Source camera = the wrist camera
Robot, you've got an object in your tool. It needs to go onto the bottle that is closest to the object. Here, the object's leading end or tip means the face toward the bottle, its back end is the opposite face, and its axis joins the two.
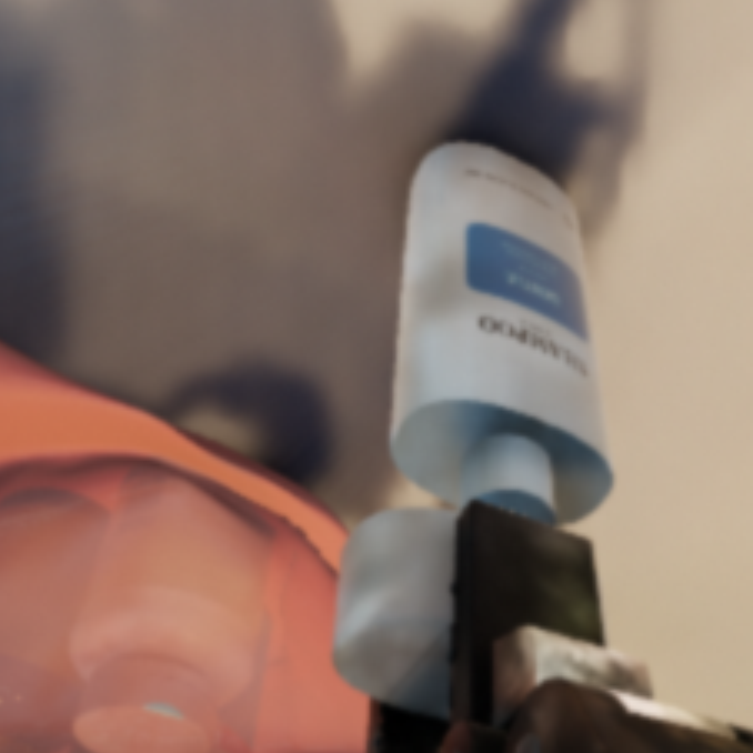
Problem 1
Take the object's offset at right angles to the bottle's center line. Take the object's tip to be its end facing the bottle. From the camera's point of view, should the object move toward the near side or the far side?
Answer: Toward the far side.

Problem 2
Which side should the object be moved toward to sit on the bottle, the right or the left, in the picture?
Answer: right
